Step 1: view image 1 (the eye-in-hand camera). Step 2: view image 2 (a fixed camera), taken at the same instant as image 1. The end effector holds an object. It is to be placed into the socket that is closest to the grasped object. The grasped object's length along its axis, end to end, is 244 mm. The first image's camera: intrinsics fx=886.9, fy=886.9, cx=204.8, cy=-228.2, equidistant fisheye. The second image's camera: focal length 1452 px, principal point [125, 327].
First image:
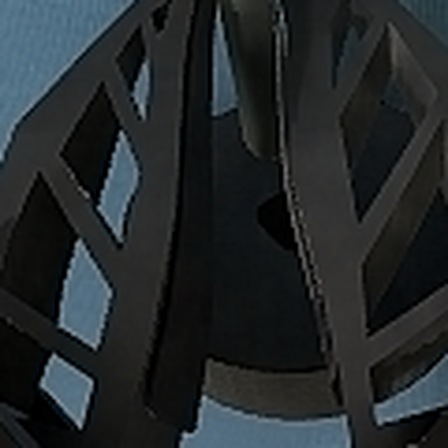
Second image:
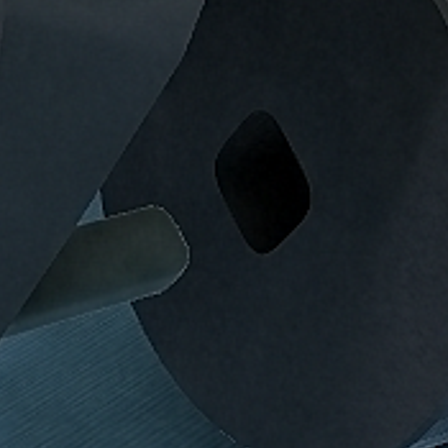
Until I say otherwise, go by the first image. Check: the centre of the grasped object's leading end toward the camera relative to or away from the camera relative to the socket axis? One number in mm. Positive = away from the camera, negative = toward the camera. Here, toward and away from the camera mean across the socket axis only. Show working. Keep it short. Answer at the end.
The first image: leading end at [272, 146], socket at [298, 215]
The second image: leading end at [167, 245], socket at [260, 183]
Let g be the gap along the axis, d the offset away from the first image's camera, and s the offset to the right in the first image
s ≈ -2.4 mm
In the first image it looks 11.2 mm out along the axis: 0.61 g + 0.79 d + 0.01 s = 11.2
In the second image it looks 3.9 mm across the axis (down is positive): 1.0 d - 0.06 s = 3.9
Solving: g = 13.5 mm, d = 3.8 mm
Answer: 3.8
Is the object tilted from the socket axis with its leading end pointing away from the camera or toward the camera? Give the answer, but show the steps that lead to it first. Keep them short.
If it were straight, the object would be seen about 42° from end-on
It's seen about 45° from end-on
Its tail end leans 45 - 42 = 3° away from the camera, so its leading end points toward the camera
Answer: Toward
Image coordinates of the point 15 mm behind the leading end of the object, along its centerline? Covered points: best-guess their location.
[259, 74]
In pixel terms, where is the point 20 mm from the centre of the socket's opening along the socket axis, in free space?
[286, 134]
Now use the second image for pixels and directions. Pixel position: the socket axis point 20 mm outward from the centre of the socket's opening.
[87, 216]
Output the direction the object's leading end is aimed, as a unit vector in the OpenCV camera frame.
[0.80, -0.25, 0.54]
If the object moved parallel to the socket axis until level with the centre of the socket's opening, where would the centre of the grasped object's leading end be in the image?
[282, 221]
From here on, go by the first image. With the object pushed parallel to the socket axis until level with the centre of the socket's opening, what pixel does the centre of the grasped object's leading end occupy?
[281, 199]
